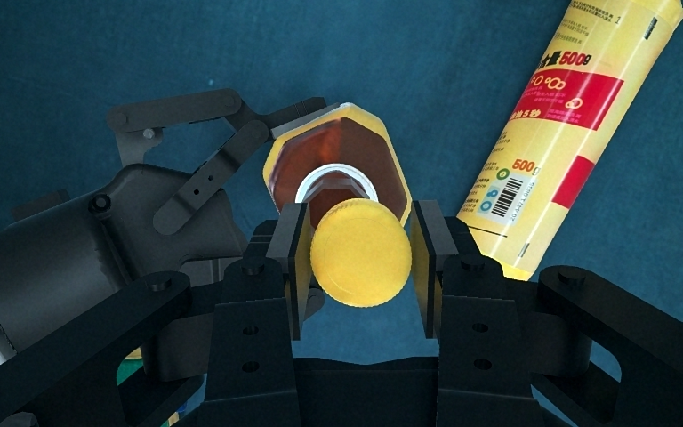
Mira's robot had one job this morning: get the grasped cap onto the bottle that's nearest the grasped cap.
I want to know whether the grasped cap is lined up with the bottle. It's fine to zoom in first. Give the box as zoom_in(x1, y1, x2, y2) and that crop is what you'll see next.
zoom_in(260, 160, 470, 370)
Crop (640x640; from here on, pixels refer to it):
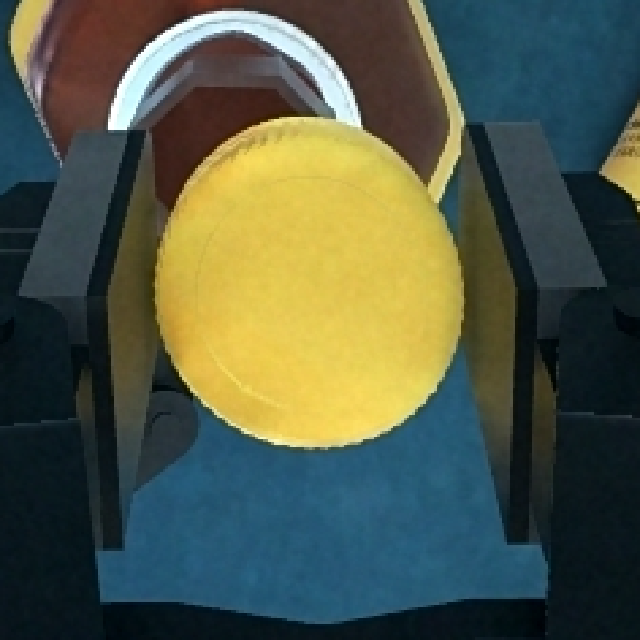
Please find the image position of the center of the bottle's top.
[231, 181]
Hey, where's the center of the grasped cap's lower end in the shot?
[310, 260]
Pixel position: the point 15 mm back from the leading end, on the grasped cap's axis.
[314, 285]
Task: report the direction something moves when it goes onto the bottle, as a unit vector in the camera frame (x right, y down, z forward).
[0.02, -0.21, 0.98]
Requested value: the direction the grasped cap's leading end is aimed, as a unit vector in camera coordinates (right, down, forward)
[0.02, -0.09, 1.00]
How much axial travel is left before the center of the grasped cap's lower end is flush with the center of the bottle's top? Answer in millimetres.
Can't tell exactly when looking along the axis: about 6 to 25 mm. A look from the side would settle it.
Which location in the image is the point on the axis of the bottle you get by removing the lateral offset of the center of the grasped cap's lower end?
[229, 200]
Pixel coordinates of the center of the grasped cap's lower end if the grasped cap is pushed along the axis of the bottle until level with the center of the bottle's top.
[309, 239]
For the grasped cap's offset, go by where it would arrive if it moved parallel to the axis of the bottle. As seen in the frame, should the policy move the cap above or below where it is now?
Above
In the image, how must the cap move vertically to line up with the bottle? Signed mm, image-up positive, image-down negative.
+6.2 mm
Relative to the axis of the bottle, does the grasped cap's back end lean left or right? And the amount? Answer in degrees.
0 degrees
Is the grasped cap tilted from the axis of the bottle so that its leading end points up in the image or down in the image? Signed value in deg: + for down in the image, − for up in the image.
7
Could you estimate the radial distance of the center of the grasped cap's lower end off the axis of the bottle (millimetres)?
10.3 mm
